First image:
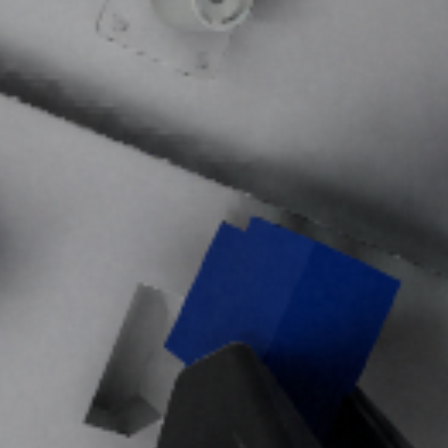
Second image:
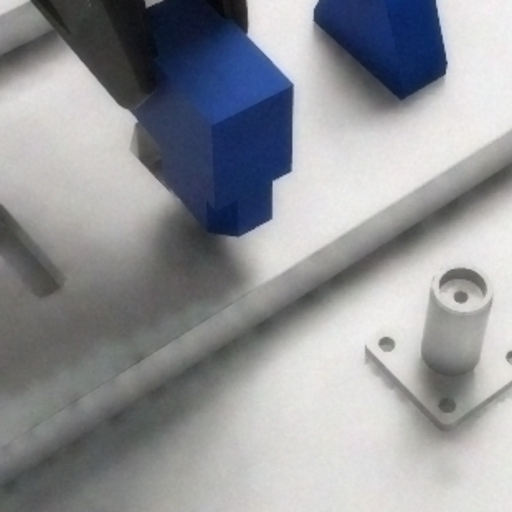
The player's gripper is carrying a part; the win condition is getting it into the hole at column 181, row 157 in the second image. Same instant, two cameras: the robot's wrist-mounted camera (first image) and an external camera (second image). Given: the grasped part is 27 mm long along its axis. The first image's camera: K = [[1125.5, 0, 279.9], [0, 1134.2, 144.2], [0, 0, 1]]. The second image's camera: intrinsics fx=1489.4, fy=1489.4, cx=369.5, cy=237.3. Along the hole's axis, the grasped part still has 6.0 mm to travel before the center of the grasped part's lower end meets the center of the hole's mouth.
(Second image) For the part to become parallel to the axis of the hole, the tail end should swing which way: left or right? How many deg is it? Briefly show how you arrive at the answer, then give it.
Leading end at [211, 192]
20 mm back along its center line: [206, 90]
If it were straight, that would be at [207, 90]
The difference has a component of 1.1 px left
At about 8.05 px/mm, that's 1.1 / 8.05 = 0.1 mm
Its tail end leans asin(0.1 / 20) = 0° that way
Answer: 0°
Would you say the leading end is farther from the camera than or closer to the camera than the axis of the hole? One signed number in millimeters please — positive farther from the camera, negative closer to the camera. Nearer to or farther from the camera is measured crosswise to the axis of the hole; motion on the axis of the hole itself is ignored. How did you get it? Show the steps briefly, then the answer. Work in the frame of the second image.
The second image: leading end at [211, 192], hole at [181, 157]
The first image: leading end at [220, 295], hole at [147, 363]
Let g be the gap along the axis, d the offset away from the second image's camera, and s the offset to the right in the second image
s ≈ 3.9 mm
In the second image it looks -4.9 mm out along the axis: 0.65 g + 0.76 d - 0.01 s = -4.9
In the first image it looks -12.1 mm across the axis (down is positive): 0.97 d - 0.25 s = -12.1
Solving: g = 5.9 mm, d = -11.5 mm
Answer: -11.5
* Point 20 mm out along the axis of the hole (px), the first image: [205, 412]
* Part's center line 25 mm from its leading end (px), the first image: [311, 349]
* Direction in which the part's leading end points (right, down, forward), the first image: [-0.43, -0.11, 0.90]
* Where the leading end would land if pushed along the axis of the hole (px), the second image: [212, 219]
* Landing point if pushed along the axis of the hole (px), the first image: [202, 285]
